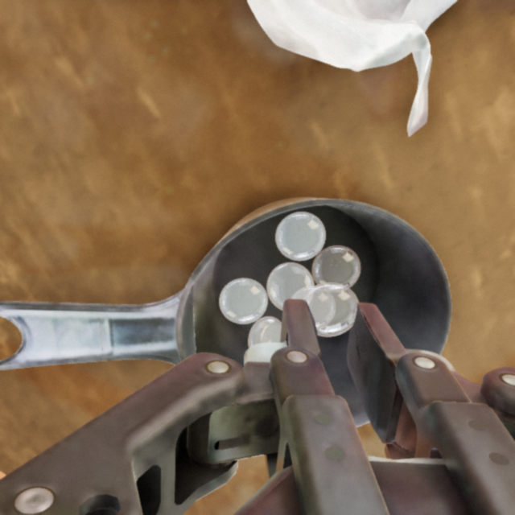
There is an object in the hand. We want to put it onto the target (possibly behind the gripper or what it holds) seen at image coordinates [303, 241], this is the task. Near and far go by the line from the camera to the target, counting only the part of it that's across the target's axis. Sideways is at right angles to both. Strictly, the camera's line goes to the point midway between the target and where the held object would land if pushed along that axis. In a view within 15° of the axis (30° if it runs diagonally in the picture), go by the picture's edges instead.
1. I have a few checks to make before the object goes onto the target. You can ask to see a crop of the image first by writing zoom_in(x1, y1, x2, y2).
zoom_in(250, 200, 410, 360)
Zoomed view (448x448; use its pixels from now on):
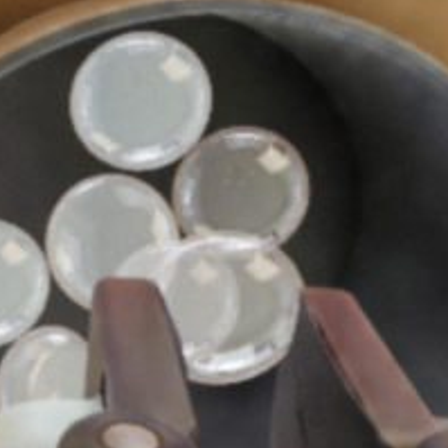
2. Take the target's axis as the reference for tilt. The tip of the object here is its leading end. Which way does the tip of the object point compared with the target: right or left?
Right
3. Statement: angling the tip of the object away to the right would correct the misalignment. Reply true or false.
false
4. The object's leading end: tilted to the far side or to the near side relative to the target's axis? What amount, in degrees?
near side, 6 deg
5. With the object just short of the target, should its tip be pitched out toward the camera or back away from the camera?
Back away from the camera
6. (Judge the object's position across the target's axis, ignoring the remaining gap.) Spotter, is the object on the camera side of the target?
No
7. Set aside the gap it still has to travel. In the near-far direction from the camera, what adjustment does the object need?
Move it nearer the camera.
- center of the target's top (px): (148, 115)
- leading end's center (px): (215, 290)
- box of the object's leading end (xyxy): [137, 223, 294, 353]
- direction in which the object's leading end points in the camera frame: [-0.01, -0.51, 0.86]
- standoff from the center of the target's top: 32.8 mm
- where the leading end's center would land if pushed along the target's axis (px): (163, 182)
